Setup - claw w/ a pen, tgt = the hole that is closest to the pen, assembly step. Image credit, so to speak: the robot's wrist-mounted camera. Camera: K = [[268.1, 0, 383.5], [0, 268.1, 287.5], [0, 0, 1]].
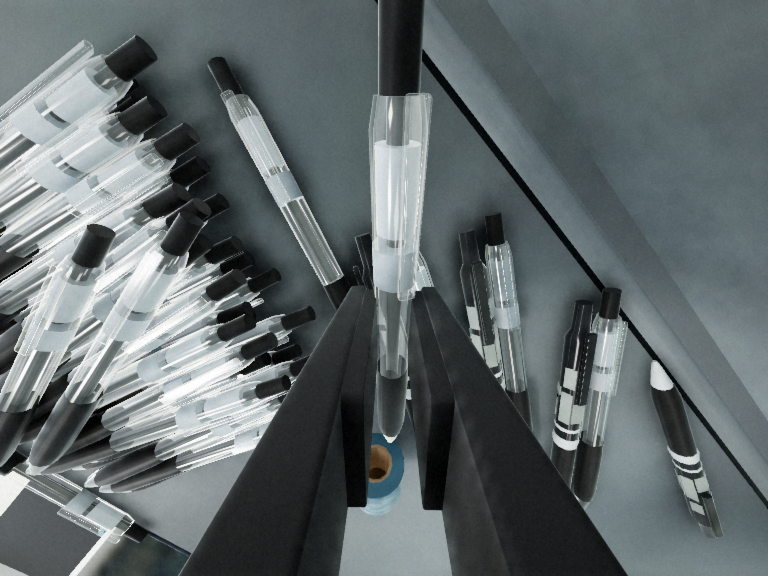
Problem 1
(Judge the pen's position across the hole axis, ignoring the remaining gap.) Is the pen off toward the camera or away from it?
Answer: away
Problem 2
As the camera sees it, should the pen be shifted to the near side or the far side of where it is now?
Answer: the near side
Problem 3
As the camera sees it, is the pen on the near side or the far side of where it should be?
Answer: the far side
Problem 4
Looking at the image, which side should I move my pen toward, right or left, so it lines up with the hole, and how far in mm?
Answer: Left, 6.8 mm
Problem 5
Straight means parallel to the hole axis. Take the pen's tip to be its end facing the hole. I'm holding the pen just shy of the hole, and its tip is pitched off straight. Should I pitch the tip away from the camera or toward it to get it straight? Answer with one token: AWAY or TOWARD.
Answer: AWAY
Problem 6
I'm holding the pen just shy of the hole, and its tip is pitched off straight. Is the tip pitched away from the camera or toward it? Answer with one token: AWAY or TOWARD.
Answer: TOWARD
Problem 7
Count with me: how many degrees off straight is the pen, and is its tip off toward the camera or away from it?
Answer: 2 degrees, toward the camera.
